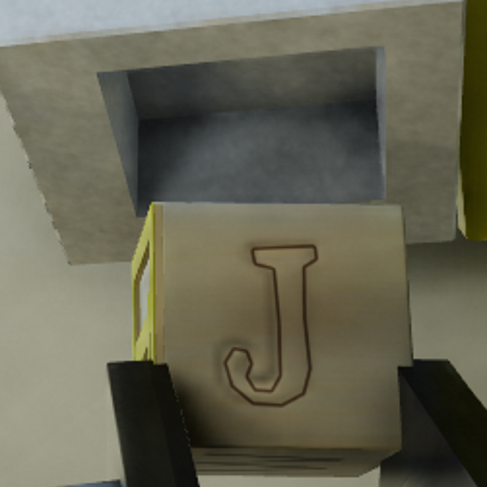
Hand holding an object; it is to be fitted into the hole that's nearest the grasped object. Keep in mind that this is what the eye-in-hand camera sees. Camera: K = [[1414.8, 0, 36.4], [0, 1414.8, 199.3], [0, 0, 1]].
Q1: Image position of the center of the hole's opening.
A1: (248, 139)

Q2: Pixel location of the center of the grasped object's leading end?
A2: (257, 235)

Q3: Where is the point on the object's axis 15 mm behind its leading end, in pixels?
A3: (261, 350)

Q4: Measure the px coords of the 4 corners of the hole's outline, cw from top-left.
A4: (92, 72), (384, 45), (388, 199), (136, 217)

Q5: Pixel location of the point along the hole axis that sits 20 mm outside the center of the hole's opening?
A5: (253, 271)

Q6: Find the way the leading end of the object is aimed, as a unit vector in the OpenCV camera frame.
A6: [0.01, -0.95, 0.30]

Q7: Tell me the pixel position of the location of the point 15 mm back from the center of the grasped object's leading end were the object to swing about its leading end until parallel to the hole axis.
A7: (261, 340)

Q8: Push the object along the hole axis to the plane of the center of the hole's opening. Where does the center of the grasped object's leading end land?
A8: (254, 152)

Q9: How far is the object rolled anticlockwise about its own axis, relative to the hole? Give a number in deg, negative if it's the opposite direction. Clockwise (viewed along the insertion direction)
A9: -13

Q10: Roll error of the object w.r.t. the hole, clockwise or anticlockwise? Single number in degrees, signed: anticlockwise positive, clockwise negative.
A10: -13

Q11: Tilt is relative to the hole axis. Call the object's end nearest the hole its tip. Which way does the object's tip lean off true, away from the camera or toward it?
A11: Toward

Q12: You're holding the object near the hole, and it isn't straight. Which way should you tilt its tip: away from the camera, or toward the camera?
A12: away

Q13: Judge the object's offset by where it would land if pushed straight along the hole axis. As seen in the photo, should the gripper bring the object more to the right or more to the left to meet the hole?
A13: It should bring it more to the left.

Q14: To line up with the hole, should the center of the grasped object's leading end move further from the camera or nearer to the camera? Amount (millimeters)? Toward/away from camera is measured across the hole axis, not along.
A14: Nearer, 3.1 mm

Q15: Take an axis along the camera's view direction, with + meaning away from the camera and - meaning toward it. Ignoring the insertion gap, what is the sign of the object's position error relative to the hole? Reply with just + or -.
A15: +

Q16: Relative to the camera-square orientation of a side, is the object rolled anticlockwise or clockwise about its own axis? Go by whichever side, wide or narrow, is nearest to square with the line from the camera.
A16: Clockwise
